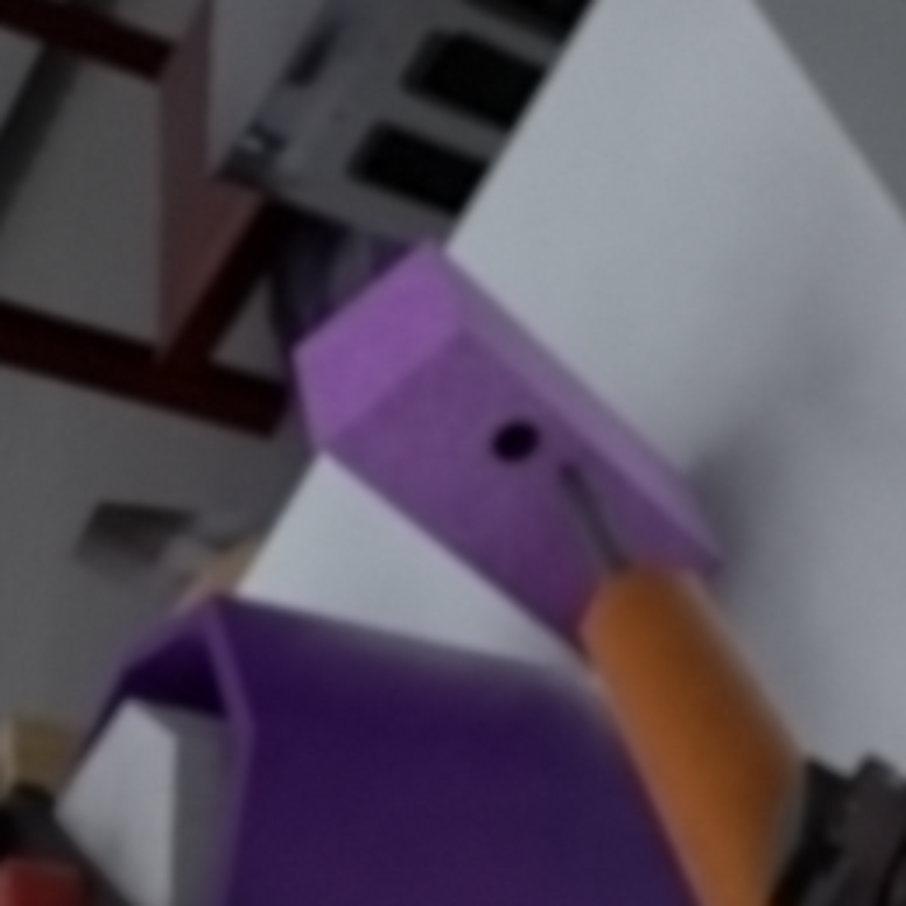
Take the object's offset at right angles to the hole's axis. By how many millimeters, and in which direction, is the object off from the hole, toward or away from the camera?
6 mm away from the camera
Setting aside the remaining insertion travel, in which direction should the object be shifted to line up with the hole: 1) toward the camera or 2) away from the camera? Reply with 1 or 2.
1
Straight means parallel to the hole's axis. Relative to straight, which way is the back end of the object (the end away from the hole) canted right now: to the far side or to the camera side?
Camera side
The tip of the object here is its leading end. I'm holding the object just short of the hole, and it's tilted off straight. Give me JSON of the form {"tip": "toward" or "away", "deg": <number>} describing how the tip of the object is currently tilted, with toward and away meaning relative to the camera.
{"tip": "away", "deg": 11}
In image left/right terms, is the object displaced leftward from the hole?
No
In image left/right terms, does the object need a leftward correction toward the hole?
Yes
